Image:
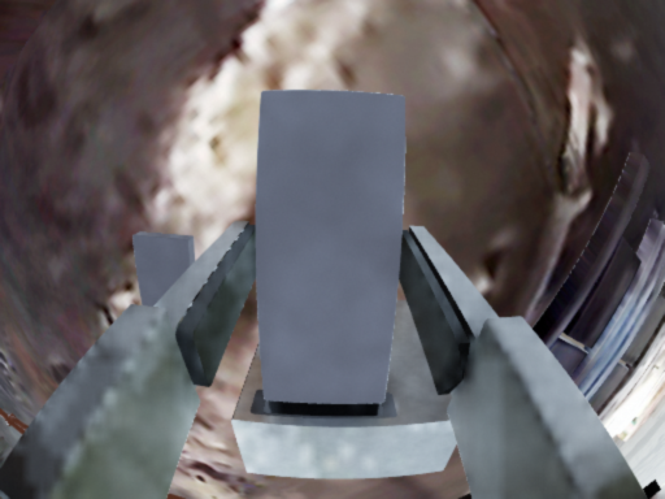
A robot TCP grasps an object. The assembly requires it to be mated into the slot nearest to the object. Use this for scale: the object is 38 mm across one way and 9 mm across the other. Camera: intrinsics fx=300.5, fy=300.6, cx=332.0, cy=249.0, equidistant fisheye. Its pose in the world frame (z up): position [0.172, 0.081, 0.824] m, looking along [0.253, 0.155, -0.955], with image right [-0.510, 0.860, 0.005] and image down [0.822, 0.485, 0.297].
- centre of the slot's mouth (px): [323, 405]
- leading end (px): [324, 396]
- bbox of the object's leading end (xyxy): [263, 385, 384, 404]
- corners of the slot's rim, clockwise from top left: [267, 392], [380, 395], [384, 415], [263, 412]
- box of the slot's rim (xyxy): [263, 392, 384, 415]
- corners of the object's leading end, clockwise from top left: [268, 385], [380, 388], [384, 404], [263, 401]
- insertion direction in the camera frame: [-0.03, 0.95, 0.30]
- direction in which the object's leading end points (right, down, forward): [-0.03, 0.99, 0.17]
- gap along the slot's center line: 4 mm
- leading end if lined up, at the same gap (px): [323, 397]
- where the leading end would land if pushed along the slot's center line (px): [324, 404]
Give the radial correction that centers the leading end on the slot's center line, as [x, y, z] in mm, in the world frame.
[0.0, -0.1, 0.6]
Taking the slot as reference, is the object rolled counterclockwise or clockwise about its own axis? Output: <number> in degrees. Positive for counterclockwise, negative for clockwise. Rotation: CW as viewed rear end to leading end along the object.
0.6
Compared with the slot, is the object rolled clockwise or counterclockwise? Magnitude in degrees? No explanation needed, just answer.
0.6° counterclockwise
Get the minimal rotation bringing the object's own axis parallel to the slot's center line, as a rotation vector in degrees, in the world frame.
[-4, 7, 0]
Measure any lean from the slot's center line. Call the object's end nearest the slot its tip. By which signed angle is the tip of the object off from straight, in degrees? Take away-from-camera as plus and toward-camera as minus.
-7.6°
